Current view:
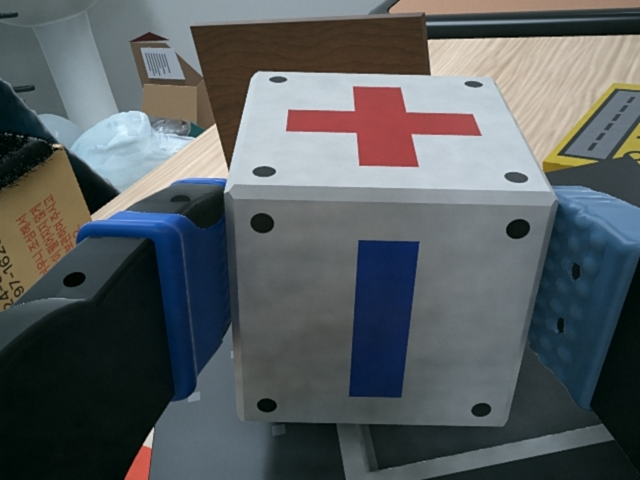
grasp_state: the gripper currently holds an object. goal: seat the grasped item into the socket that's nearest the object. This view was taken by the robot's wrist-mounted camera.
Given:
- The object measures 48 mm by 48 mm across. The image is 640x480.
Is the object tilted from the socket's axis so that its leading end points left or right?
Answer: left

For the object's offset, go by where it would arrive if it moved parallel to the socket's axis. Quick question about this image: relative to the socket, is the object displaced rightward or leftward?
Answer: It's displaced leftward.

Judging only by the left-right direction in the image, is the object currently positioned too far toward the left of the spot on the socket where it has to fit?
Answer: Yes

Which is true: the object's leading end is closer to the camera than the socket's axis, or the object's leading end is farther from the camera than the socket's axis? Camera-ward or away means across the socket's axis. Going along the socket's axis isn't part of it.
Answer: farther

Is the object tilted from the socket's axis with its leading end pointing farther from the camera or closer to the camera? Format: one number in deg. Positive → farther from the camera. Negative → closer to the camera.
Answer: +1.0

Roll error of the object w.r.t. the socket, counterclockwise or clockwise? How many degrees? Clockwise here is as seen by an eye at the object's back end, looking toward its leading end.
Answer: clockwise, 6.8 degrees

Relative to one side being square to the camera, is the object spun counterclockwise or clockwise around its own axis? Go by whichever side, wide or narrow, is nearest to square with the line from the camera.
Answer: counterclockwise

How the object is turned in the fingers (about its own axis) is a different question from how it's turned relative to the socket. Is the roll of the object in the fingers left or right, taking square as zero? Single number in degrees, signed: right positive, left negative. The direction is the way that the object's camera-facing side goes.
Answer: +0.5
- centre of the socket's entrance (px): (468, 350)
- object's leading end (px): (366, 339)
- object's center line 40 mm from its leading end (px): (379, 164)
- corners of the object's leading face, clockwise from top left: (257, 268), (464, 273), (507, 432), (236, 426)
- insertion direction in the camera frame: [0.17, 0.84, 0.52]
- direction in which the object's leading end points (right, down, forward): [-0.02, 0.84, 0.55]
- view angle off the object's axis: 49.1 degrees
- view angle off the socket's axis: 48.5 degrees
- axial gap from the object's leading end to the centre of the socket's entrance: 5.0 mm
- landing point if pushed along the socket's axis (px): (369, 358)
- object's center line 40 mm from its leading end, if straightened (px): (334, 165)
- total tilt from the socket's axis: 11.2 degrees
